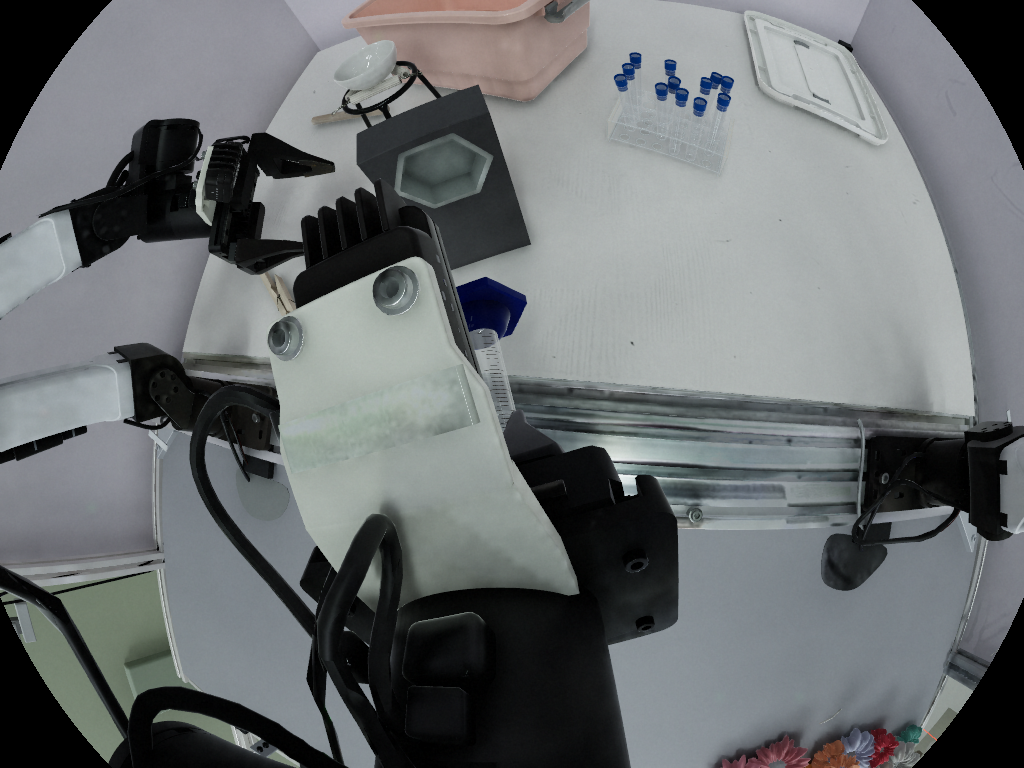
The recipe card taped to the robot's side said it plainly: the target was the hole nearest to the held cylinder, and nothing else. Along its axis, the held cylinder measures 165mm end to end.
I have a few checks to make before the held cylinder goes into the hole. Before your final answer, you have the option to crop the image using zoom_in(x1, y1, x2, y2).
zoom_in(280, 40, 650, 410)
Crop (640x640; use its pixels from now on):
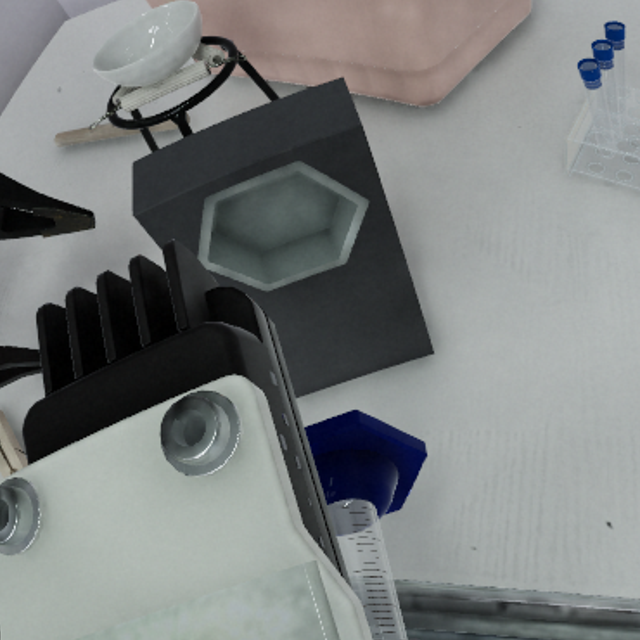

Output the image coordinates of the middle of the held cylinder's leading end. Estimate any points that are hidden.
(335, 471)

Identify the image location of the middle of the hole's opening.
(281, 231)

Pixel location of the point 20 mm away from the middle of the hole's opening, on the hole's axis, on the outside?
(288, 266)

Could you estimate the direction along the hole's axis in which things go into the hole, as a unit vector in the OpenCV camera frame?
[-0.24, -0.95, 0.21]

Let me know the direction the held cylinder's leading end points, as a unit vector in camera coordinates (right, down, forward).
[-0.22, -0.89, 0.40]

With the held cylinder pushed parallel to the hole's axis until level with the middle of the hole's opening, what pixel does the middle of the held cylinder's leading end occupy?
(282, 231)

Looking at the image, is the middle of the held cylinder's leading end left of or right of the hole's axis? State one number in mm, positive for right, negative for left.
0.5

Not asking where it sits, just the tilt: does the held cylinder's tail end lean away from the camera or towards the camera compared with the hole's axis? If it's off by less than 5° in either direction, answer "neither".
Towards

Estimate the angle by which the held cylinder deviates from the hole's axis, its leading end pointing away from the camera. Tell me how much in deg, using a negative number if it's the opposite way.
11
